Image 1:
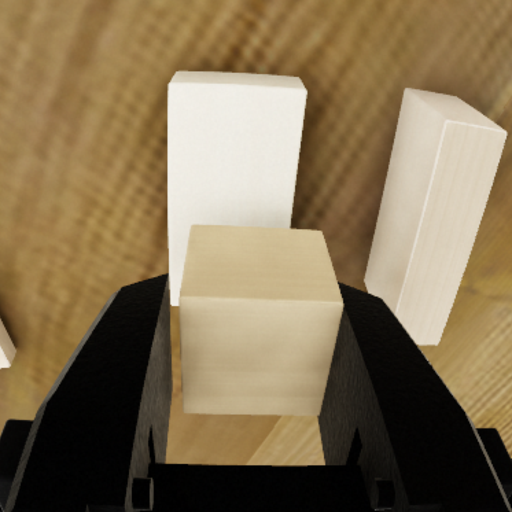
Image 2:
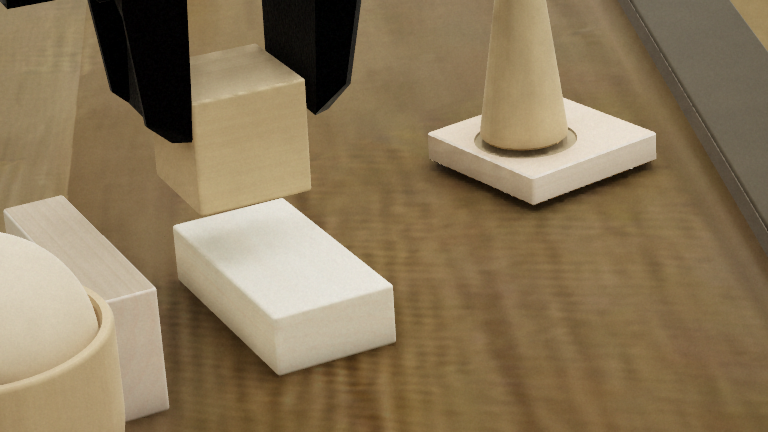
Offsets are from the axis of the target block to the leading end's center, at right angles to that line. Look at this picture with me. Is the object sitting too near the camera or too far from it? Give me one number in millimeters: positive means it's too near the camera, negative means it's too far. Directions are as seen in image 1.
-11.0 mm
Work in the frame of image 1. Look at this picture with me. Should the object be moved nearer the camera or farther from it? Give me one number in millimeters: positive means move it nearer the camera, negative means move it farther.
+11.0 mm
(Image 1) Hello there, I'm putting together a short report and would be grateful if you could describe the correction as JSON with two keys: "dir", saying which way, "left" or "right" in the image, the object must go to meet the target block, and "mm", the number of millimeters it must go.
{"dir": "left", "mm": 4.7}
